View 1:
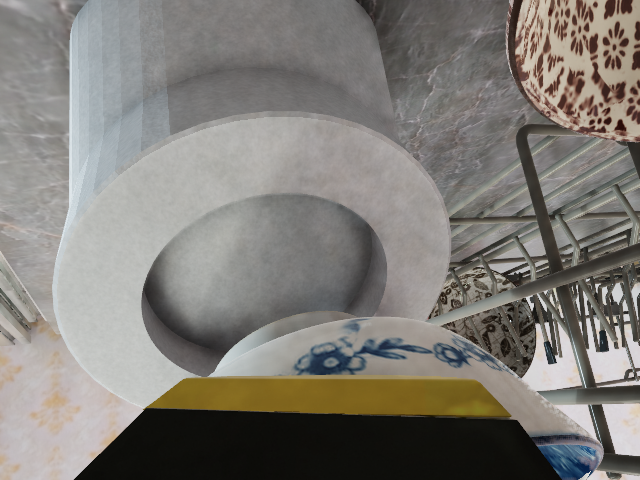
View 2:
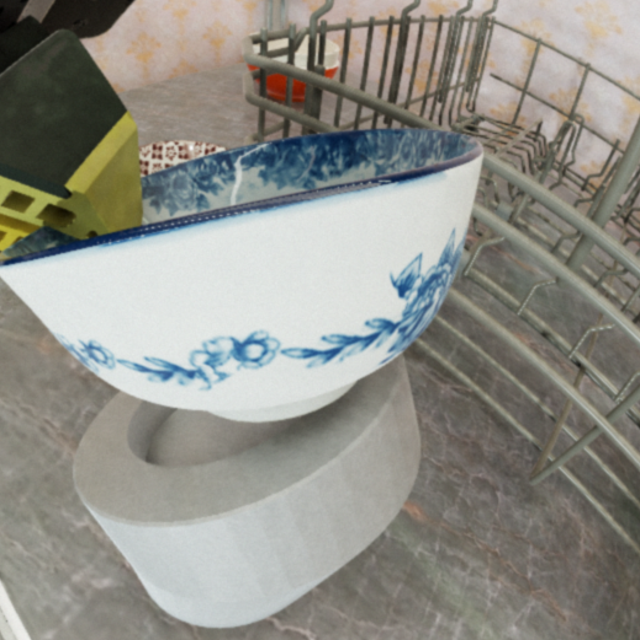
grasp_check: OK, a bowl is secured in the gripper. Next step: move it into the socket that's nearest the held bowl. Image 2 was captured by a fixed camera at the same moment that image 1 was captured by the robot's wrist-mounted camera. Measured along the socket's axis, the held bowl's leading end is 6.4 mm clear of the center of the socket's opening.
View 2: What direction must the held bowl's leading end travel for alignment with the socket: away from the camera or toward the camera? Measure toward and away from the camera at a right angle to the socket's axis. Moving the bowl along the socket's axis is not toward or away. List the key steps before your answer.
View 2: leading end at (277, 369), socket at (225, 390)
View 1: leading end at (294, 362), socket at (271, 300)
Let g be the gap along the axis, d the offset away from view 2's camera, and s the offset to the right in view 2
s ≈ 16.5 mm
In view 2 it looks -0.8 mm out along the axis: 0.89 g + 0.45 d - 0.03 s = -0.8
In view 1 it looks 19.8 mm out along the axis: 0.69 g - 0.5 d + 0.52 s = 19.8
Solving: g = 6.5 mm, d = -13.5 mm
Answer: Away

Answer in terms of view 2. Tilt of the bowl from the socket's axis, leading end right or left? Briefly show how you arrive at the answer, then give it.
Leading end at (277, 369)
50 mm back along its center line: (232, 191)
If it were straight, that would be at (202, 200)
The difference has a component of 29.7 px right
At about 4.09 px/mm, that's 29.7 / 4.09 = 7.3 mm
Its rear end leans asin(7.3 / 50) = 8° that way, so its leading end points left
Answer: Left

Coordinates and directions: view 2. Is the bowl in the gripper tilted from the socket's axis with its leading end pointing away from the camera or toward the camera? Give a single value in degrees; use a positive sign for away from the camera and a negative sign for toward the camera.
+4
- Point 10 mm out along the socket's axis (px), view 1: (278, 325)
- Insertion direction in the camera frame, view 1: [-0.26, -0.57, 0.78]
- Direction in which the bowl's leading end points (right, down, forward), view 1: [-0.32, -0.68, 0.66]
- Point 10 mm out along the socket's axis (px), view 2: (213, 363)
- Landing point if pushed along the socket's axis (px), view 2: (284, 387)
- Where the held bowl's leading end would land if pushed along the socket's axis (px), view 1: (290, 346)

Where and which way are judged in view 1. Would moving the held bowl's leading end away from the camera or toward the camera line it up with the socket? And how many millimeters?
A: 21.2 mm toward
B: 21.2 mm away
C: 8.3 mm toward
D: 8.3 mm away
A

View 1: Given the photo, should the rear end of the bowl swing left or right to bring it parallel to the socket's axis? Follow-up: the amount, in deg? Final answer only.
3 deg left

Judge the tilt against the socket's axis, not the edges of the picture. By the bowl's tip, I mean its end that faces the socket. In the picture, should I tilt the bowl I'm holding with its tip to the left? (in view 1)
No
